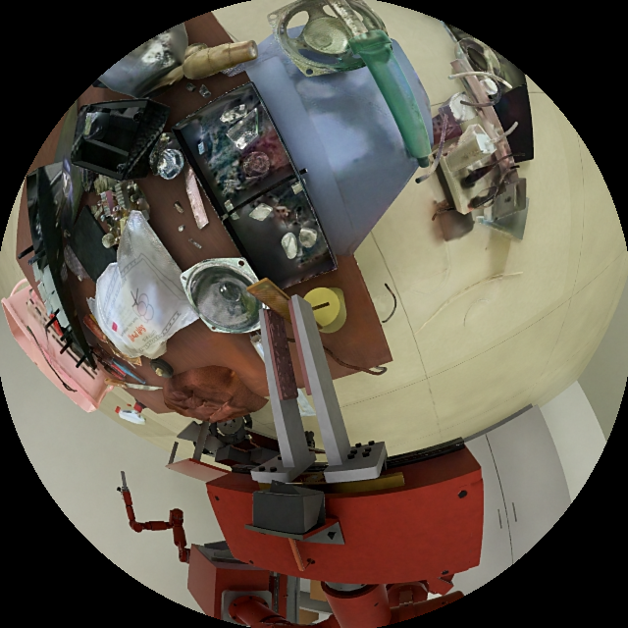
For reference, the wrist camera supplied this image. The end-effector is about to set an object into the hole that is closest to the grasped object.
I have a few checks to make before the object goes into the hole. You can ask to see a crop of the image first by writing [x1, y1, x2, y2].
[260, 260, 360, 360]
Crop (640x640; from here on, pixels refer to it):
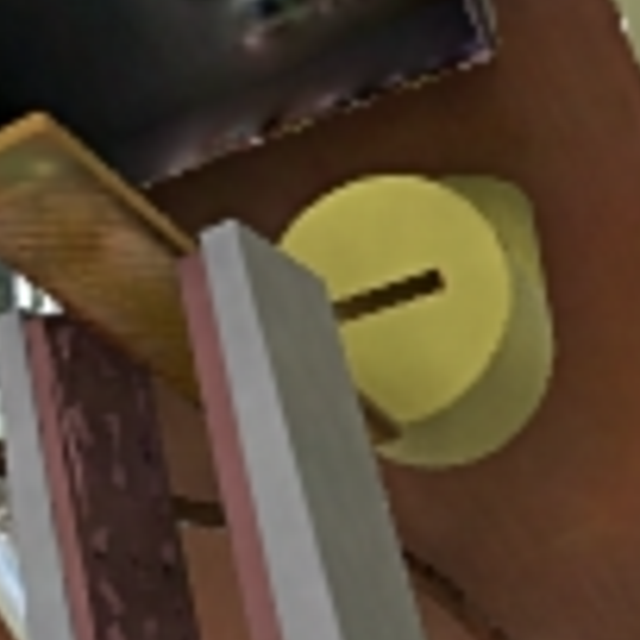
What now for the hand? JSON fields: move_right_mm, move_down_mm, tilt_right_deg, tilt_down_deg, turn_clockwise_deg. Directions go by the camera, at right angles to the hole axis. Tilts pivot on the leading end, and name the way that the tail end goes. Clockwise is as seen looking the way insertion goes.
{"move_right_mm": 3.2, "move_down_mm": -20.5, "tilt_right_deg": 7, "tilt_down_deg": 10, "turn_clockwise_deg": 1}
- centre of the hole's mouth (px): [380, 298]
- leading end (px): [348, 454]
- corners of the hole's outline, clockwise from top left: [318, 307], [439, 267], [445, 289], [323, 329]
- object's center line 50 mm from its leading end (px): [121, 277]
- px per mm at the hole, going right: 7.6
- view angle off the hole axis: 24°
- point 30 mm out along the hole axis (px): [297, 222]
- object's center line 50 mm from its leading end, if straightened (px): [169, 357]
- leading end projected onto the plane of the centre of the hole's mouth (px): [356, 459]
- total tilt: 12°
